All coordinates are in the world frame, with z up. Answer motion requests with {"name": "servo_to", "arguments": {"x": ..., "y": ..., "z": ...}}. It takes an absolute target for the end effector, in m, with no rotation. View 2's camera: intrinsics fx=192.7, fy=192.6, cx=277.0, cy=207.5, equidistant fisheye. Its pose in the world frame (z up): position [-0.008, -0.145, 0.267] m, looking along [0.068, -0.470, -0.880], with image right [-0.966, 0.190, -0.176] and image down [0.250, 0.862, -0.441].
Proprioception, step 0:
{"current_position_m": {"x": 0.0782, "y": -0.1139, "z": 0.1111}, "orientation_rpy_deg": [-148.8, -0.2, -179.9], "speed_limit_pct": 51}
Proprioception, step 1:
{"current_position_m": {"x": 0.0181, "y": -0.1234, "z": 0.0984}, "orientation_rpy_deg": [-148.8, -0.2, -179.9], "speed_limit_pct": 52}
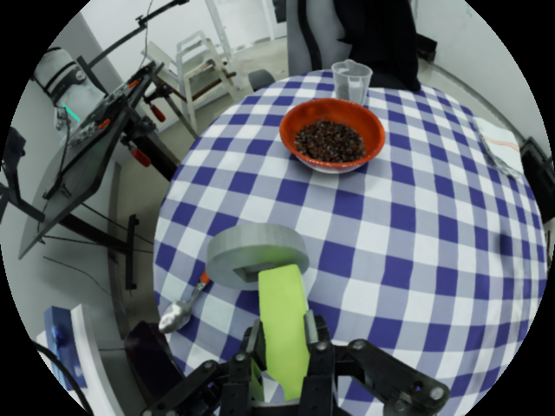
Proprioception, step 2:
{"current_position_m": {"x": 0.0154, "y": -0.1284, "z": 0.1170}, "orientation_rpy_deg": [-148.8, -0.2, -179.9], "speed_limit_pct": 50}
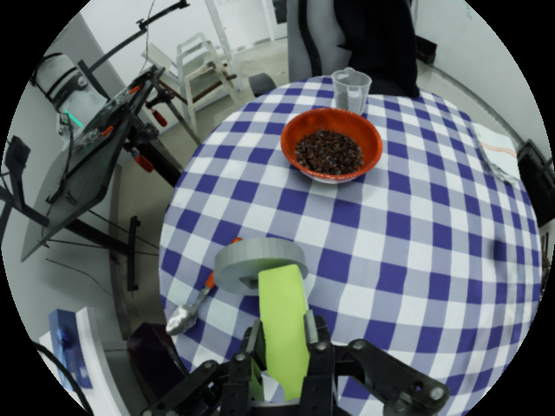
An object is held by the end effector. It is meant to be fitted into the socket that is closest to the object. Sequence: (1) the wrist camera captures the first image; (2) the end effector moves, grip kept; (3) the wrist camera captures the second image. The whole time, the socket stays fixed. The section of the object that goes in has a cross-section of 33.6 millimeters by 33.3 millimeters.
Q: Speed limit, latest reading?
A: 50%

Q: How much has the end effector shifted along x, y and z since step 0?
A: {"x": -0.0628, "y": -0.0145, "z": 0.0059}
